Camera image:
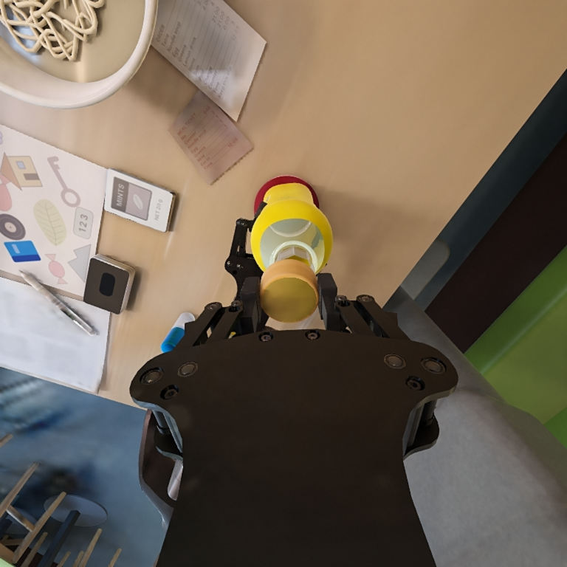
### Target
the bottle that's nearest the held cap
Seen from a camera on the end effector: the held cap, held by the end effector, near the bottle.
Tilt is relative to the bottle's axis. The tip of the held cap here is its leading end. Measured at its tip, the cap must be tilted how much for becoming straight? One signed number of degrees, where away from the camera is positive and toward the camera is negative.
+5°
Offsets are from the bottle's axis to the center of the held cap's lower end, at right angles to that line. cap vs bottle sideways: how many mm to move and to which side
3.7 mm, right
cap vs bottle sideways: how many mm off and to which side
3.7 mm, left
